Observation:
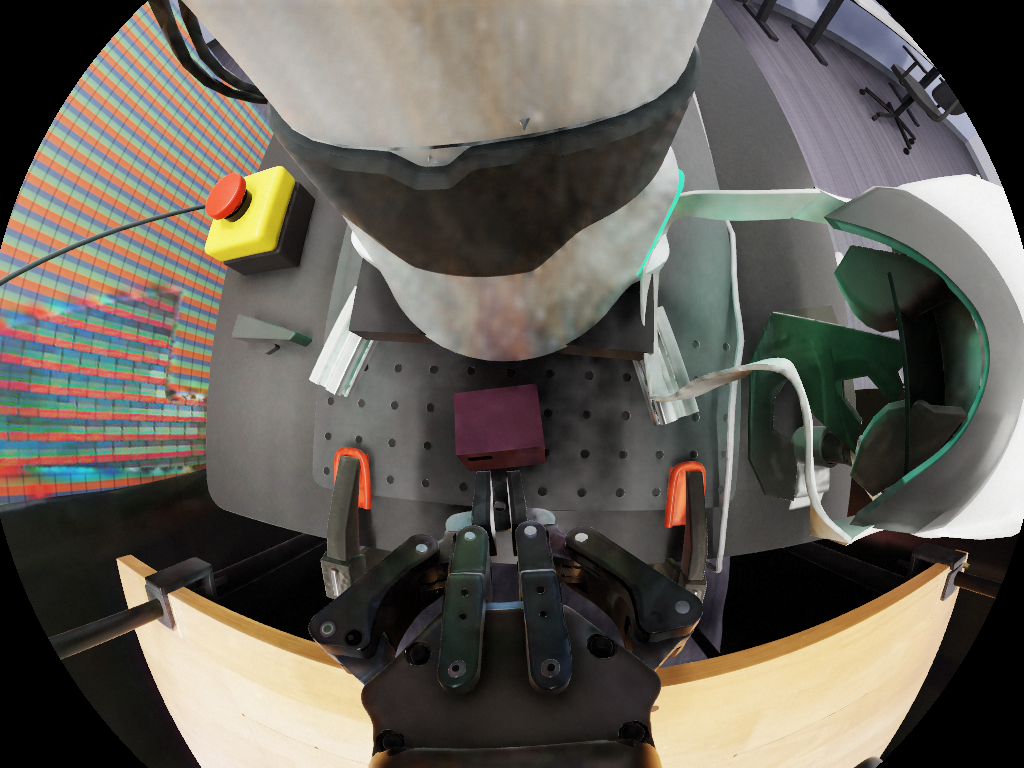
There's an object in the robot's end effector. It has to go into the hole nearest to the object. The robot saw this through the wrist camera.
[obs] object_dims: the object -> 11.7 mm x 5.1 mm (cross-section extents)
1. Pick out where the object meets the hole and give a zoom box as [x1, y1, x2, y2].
[440, 420, 570, 550]
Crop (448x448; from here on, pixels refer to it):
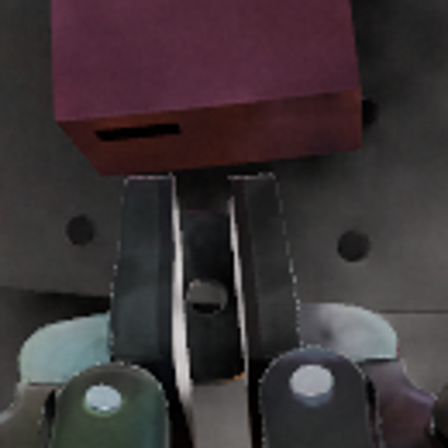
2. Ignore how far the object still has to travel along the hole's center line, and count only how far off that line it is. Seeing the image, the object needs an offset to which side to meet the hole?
The left
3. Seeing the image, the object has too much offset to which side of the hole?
The right
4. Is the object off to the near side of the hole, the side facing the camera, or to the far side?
near
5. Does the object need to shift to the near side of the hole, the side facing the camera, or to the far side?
far
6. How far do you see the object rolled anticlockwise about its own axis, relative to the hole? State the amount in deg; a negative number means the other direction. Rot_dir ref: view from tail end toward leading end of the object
-17
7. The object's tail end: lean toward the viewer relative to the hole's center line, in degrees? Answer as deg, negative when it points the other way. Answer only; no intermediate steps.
1
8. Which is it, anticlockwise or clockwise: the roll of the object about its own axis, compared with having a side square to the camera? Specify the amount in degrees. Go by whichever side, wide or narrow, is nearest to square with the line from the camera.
clockwise, 11 deg
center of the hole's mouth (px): (138, 132)
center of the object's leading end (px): (198, 214)
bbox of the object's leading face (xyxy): [162, 208, 234, 219]
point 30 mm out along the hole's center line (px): (150, 320)
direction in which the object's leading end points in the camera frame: [-0.09, -0.87, 0.48]
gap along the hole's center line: 15.7 mm
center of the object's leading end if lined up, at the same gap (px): (144, 229)
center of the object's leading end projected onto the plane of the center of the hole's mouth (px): (190, 113)
